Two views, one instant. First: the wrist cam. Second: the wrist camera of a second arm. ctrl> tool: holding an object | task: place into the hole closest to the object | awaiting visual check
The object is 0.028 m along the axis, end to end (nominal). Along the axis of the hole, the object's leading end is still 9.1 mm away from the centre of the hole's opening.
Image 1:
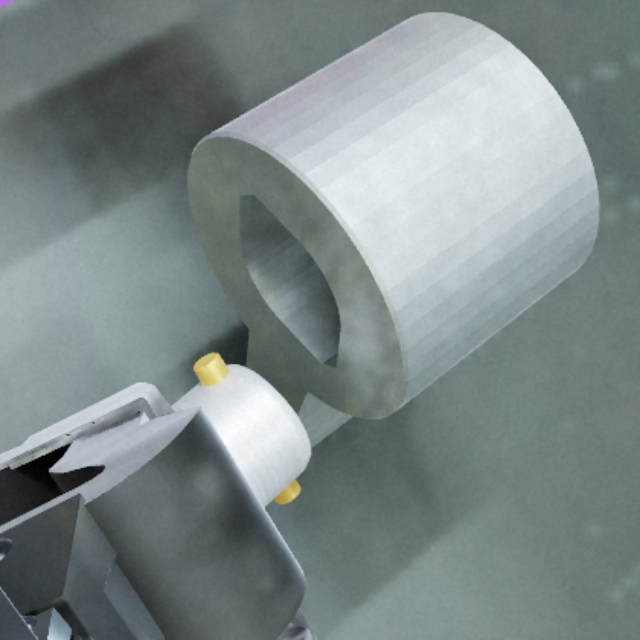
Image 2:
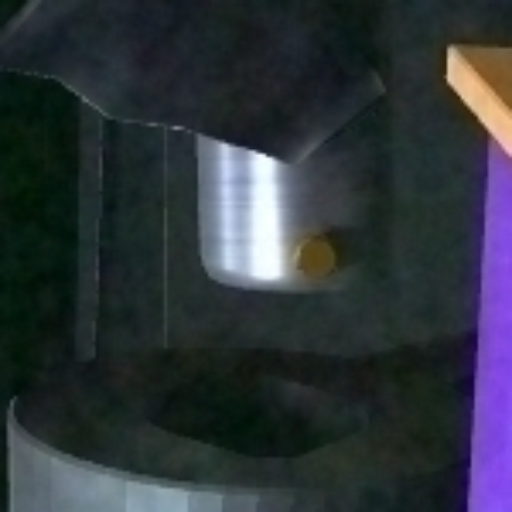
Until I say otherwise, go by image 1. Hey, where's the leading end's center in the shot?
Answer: (268, 412)
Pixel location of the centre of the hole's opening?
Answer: (288, 282)
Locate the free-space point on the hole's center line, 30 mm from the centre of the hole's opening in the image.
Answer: (113, 401)
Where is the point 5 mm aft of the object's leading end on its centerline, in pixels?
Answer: (243, 434)
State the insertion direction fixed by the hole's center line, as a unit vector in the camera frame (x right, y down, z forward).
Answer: [0.73, -0.51, 0.45]
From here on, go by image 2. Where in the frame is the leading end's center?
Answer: (298, 276)
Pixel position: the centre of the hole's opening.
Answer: (255, 412)
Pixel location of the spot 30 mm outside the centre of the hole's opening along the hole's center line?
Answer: (262, 100)
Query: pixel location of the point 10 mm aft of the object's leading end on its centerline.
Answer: (296, 176)
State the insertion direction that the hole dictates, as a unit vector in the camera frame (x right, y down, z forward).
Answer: [-0.08, 0.91, 0.41]
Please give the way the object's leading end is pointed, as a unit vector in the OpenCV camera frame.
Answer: [-0.03, 0.93, 0.36]
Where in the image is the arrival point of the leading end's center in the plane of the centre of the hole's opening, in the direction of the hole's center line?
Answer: (296, 363)
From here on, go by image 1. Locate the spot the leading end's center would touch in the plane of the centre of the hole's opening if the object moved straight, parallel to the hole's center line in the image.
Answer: (314, 378)
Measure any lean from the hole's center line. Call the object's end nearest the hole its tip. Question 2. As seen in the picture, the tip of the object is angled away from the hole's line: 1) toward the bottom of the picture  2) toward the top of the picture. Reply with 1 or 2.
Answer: 2
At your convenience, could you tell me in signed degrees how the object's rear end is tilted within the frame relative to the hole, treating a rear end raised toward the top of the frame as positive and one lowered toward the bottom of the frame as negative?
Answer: -5°
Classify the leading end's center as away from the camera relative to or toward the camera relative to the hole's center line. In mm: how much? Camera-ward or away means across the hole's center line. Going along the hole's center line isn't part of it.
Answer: Away, 12.5 mm
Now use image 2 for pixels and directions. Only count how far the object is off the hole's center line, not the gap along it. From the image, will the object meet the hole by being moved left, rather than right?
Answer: Yes
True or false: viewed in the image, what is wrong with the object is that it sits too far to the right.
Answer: True
